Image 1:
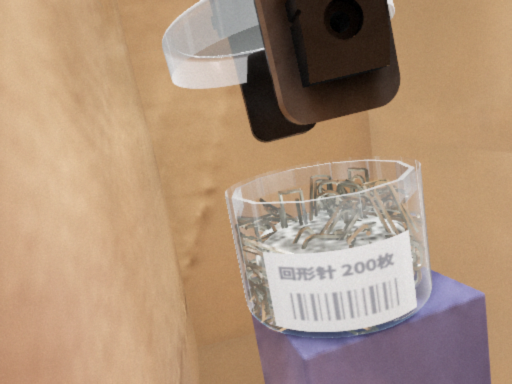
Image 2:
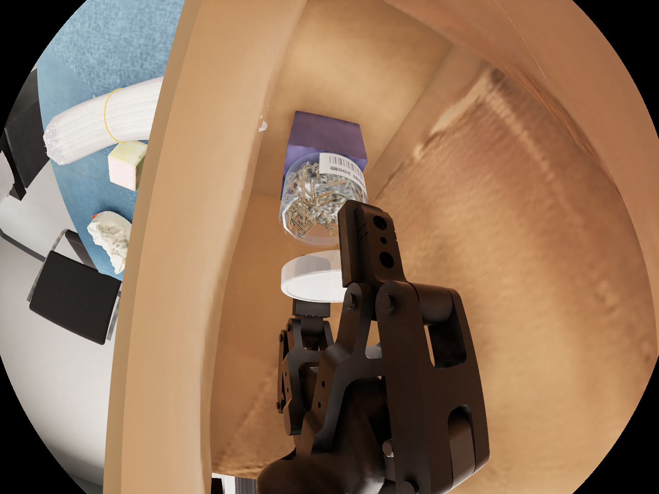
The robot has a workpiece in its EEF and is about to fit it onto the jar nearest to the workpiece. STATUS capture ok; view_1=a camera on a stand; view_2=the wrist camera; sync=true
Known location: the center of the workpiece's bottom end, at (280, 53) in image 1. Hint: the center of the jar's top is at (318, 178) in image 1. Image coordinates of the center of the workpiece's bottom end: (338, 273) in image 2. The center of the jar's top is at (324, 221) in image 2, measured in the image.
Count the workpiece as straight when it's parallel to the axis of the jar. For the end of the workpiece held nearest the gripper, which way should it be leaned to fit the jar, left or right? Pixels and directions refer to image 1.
right

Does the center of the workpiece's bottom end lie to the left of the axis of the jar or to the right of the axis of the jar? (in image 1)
left

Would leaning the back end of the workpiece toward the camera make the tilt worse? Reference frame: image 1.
No

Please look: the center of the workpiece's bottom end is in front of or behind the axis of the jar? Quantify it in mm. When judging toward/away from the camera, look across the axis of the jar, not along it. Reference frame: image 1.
4.6 mm in front

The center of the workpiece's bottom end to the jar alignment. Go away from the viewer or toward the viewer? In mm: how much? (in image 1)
4.6 mm away
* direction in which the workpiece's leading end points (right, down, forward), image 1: [0.27, 0.96, 0.09]
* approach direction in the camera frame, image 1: [0.17, 0.96, 0.20]
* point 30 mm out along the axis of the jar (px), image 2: (324, 265)
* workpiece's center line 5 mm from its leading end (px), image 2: (338, 282)
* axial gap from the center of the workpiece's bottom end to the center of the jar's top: 34.8 mm
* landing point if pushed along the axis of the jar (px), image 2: (336, 220)
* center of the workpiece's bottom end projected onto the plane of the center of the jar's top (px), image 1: (300, 184)

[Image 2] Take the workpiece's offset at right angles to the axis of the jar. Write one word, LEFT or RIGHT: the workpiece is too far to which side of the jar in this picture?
RIGHT

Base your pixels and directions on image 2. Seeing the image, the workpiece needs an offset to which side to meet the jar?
The left

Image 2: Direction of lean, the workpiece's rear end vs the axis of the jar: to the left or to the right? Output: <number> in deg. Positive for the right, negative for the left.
1.4

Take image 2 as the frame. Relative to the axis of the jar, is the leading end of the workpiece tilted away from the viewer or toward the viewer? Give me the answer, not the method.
toward

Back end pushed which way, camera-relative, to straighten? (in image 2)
Toward the camera.
